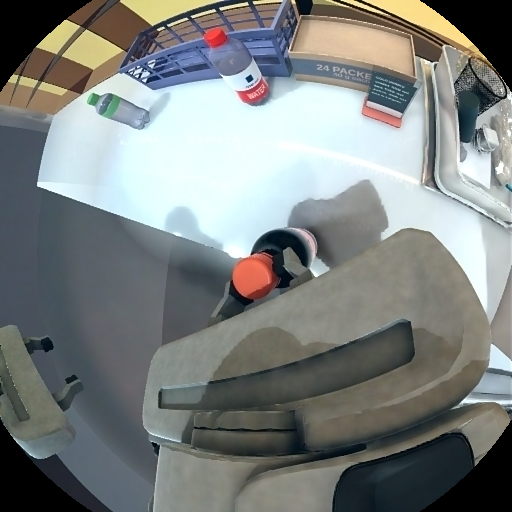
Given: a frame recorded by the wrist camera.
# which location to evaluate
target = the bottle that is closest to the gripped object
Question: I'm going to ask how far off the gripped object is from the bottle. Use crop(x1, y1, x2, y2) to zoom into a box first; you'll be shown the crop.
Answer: crop(220, 240, 320, 340)
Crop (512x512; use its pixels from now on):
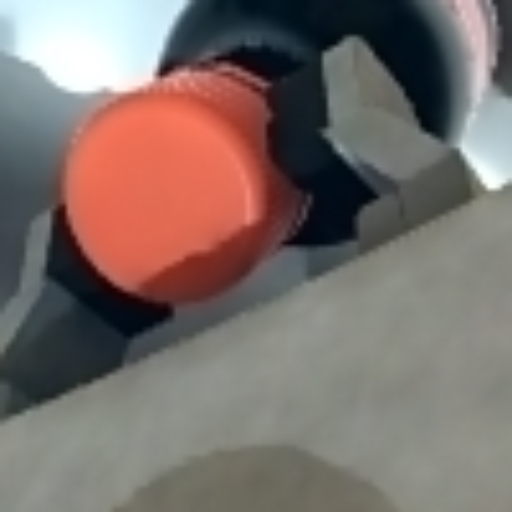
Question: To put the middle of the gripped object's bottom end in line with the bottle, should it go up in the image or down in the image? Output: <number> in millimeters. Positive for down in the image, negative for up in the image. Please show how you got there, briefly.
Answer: Leading end at (215, 166), bottle at (226, 143)
Gap along the axis ≈ 2.2 mm
Pushed straight on, it lands at (219, 163)
Its miss has a component of 20.5 px down in the image
Scale that way ≈ 6.62 px/mm
Offset = 20.5 / 6.62 = 3.1 mm
Answer: -3.1
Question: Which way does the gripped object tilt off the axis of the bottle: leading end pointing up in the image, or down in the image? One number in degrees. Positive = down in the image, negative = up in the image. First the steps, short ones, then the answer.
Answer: Leading end at (215, 166)
20 mm back along its center line: (162, 199)
If it were straight, that would be at (169, 196)
The difference has a component of 3.4 px down in the image
At about 7.5 px/mm, that's 3.4 / 7.5 = 0.5 mm
Its back end leans asin(0.5 / 20) = 1° that way, so its leading end points up in the image
Answer: -1
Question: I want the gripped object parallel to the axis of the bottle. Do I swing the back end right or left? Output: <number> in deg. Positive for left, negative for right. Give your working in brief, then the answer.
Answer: Leading end at (215, 166)
20 mm back along its center line: (162, 199)
If it were straight, that would be at (169, 196)
The difference has a component of 7.0 px left
At about 7.3 px/mm, that's 7.0 / 7.3 = 1.0 mm
Its back end leans asin(1.0 / 20) = 3° that way, so its leading end points right
Answer: -3
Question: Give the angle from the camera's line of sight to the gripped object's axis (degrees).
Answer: 24°
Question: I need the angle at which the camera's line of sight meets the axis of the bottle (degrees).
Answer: 20°
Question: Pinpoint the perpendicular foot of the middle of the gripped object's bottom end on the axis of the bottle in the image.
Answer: (222, 146)
